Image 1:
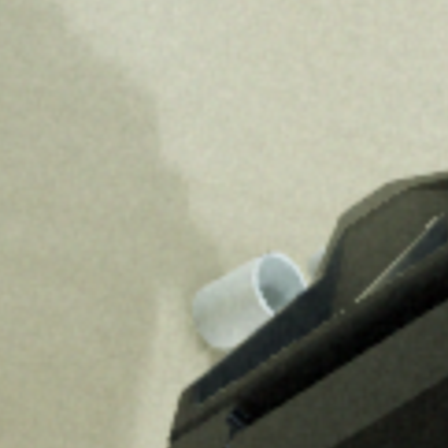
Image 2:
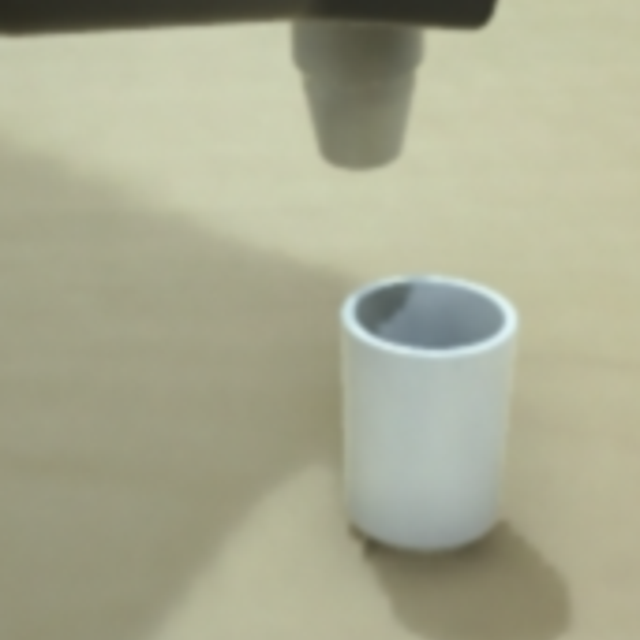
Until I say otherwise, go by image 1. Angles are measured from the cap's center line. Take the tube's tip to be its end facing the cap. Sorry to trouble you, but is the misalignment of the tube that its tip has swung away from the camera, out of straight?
Yes
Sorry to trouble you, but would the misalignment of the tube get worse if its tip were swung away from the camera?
Yes
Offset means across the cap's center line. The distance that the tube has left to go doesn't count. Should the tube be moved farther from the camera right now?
Yes
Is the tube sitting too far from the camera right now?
No
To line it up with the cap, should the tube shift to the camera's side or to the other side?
the other side
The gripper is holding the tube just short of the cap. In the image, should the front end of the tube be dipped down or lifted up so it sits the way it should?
down
